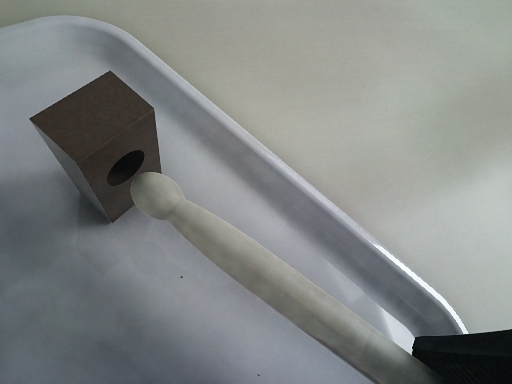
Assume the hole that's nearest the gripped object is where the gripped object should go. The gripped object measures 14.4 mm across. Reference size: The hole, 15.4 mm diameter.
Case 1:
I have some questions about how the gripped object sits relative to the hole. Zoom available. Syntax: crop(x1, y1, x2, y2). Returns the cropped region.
crop(80, 100, 280, 300)
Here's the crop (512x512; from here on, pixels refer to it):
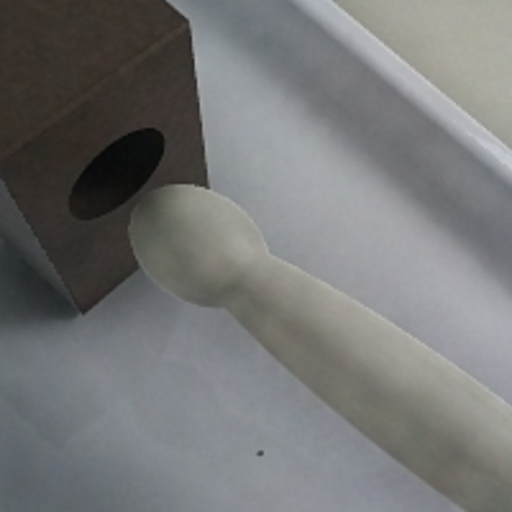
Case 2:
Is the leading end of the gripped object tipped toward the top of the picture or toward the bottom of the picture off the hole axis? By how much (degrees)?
6 deg down
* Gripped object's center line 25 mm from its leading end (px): (293, 314)
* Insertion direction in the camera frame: [-0.75, -0.65, 0.12]
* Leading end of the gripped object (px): (141, 203)
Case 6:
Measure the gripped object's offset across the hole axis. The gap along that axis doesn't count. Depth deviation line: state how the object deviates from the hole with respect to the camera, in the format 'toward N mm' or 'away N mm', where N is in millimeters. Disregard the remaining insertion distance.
away 2.2 mm
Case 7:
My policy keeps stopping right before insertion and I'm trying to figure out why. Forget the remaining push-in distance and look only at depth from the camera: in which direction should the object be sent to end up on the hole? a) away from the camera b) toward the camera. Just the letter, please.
b
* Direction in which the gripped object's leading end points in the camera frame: [-0.81, -0.58, 0.07]
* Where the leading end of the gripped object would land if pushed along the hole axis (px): (119, 183)
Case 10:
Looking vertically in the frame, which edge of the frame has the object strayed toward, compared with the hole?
The bottom edge
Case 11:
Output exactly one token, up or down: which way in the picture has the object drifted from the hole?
down
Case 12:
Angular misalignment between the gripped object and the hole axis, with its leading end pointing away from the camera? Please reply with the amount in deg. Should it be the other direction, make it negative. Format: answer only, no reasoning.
-1
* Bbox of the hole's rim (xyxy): [68, 128, 164, 220]
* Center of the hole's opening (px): (118, 174)
